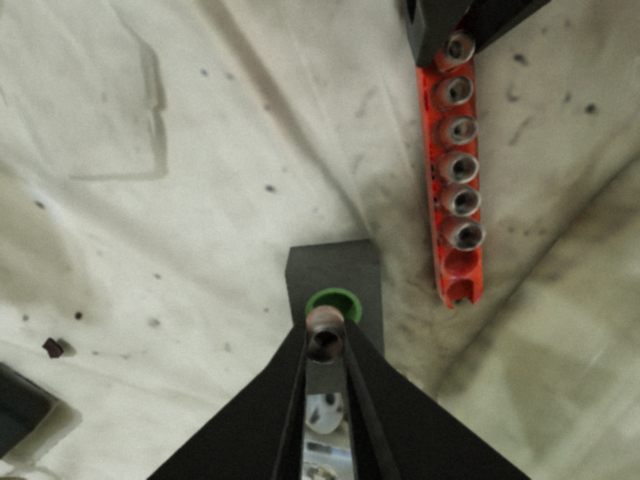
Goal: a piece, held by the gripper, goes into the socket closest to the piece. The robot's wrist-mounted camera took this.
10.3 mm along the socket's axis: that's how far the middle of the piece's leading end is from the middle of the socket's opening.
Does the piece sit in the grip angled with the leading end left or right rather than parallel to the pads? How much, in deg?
0°
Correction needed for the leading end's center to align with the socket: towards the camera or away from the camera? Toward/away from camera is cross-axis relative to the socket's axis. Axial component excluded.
away
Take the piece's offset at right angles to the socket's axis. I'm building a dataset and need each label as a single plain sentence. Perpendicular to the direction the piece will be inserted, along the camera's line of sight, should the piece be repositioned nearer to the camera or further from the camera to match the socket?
It should be repositioned further from the camera.
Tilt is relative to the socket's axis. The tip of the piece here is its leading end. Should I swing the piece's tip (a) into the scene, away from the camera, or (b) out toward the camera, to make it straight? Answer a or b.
b
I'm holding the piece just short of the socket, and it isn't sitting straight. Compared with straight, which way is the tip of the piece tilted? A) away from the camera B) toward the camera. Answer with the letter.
A
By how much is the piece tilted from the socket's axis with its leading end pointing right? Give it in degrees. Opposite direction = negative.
-1
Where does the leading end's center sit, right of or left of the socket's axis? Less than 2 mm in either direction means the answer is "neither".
left
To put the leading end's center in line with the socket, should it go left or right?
right
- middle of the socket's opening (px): [333, 312]
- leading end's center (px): [325, 322]
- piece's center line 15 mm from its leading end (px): [326, 342]
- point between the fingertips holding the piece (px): [324, 333]
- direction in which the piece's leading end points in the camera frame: [-0.01, -0.17, 0.98]
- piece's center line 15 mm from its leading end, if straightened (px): [326, 350]
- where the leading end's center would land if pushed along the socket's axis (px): [324, 307]
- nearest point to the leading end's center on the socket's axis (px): [334, 327]
